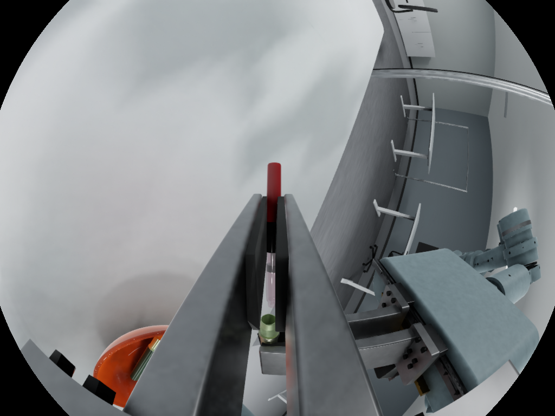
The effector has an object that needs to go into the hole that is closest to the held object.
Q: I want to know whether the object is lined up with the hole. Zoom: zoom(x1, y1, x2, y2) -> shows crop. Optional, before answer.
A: zoom(200, 250, 300, 350)
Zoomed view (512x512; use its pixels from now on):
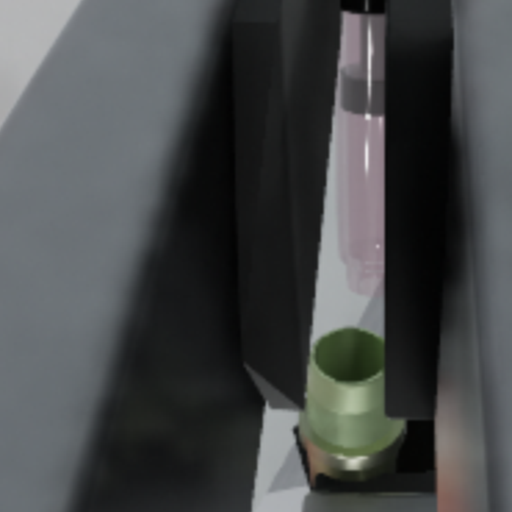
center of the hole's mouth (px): [350, 355]
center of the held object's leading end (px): [373, 283]
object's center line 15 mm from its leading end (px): [374, 149]
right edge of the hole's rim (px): [387, 355]
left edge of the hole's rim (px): [313, 354]
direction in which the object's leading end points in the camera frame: [-0.01, 1.00, 0.03]
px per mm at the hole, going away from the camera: 7.4
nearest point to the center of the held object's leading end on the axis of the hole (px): [350, 332]
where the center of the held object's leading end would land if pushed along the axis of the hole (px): [373, 306]
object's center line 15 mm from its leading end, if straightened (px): [374, 171]
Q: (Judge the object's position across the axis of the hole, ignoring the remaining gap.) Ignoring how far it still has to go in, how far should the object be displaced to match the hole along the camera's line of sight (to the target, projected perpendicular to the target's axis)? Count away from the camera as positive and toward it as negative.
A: -6.8 mm
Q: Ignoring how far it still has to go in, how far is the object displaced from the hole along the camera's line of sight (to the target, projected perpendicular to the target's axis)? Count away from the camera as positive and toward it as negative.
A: +6.8 mm
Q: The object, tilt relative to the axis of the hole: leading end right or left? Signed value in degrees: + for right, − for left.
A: 0
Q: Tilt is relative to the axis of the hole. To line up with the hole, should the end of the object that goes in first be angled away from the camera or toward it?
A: away
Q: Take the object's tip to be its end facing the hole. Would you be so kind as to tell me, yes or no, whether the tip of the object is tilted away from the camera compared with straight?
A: No
